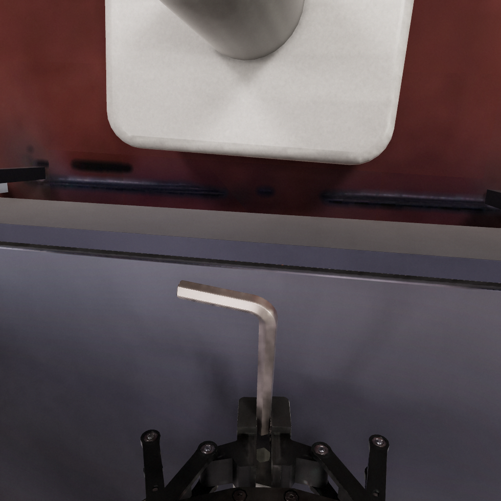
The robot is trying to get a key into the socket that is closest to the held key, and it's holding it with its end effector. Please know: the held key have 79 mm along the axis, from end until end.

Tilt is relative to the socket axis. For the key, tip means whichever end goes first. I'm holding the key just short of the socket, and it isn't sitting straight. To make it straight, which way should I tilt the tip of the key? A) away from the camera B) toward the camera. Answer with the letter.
B
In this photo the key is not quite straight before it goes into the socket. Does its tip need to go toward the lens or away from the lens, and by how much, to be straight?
Toward the lens, 13.7°
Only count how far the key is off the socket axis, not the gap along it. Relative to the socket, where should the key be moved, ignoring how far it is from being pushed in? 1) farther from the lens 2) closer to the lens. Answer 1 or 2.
2
